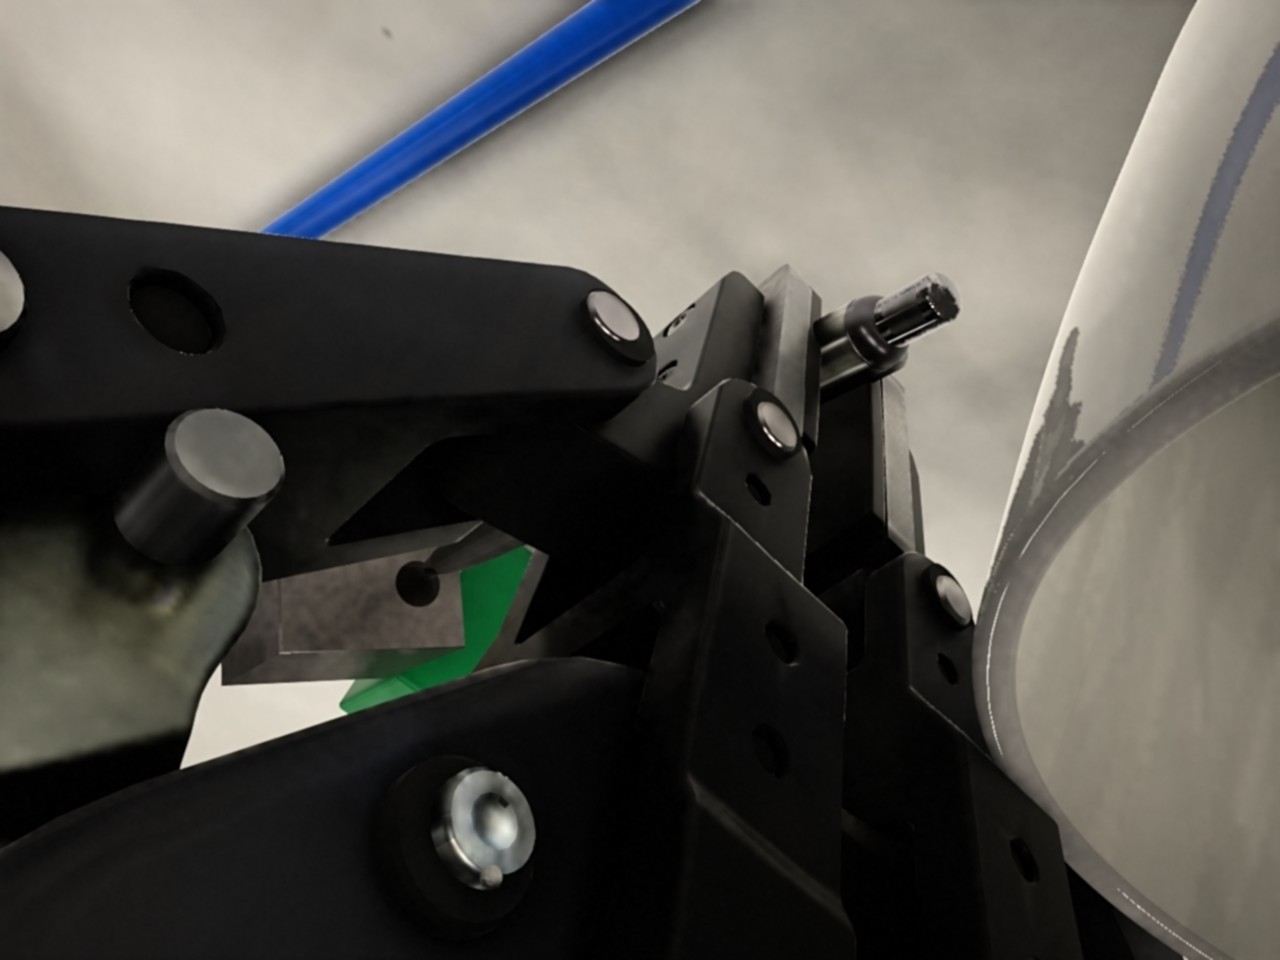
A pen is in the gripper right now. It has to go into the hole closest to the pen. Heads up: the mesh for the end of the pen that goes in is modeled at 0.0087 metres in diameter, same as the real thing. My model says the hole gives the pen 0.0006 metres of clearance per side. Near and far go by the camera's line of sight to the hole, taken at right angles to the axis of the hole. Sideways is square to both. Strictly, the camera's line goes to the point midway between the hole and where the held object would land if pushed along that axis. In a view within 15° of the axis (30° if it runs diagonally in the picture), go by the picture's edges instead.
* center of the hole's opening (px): (417,583)
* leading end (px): (429,568)
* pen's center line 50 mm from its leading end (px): (549,504)
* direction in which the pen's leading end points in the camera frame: [-0.56, 0.28, 0.78]
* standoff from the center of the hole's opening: 7 mm
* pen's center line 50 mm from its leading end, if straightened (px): (549,500)

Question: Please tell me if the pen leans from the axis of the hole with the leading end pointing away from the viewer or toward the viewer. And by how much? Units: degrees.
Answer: away, 1°

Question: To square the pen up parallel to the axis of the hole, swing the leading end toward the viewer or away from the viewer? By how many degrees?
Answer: toward, 1°
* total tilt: 1°
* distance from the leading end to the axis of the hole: 2 mm
